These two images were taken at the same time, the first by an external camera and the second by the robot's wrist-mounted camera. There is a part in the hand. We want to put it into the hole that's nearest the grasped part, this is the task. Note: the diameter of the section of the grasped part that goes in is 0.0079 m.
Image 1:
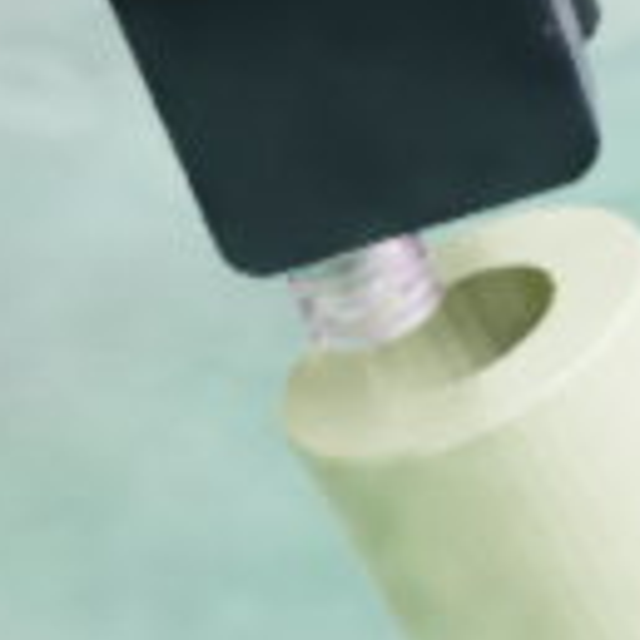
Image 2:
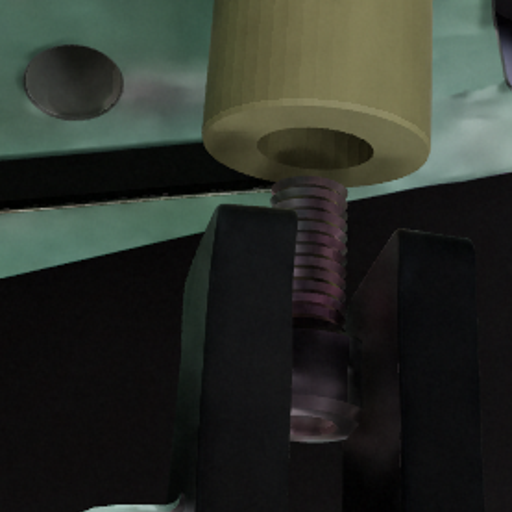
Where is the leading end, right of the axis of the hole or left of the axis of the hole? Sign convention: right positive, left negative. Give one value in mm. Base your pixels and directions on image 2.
0
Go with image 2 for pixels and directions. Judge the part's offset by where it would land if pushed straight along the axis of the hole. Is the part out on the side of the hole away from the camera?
Yes
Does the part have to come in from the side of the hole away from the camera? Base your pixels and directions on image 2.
Yes
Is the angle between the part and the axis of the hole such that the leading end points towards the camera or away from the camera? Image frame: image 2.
away
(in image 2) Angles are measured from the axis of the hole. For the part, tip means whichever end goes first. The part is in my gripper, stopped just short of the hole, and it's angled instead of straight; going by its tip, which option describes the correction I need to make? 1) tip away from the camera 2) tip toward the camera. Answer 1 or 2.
2
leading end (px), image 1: (377, 311)
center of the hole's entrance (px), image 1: (461, 328)
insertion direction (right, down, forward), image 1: [0.39, 0.82, 0.41]
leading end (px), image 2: (309, 192)
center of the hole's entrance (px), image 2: (315, 149)
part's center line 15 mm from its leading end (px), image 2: (304, 335)
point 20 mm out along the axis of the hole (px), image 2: (304, 348)
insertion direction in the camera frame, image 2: [0.09, -0.88, 0.46]
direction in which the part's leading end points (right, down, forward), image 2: [0.08, -0.84, 0.54]
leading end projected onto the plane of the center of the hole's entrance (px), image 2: (311, 161)
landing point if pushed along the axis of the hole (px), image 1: (403, 357)
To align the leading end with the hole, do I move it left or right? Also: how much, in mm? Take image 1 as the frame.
4 mm right
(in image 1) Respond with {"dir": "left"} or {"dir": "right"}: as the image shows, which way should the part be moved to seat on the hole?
{"dir": "right"}
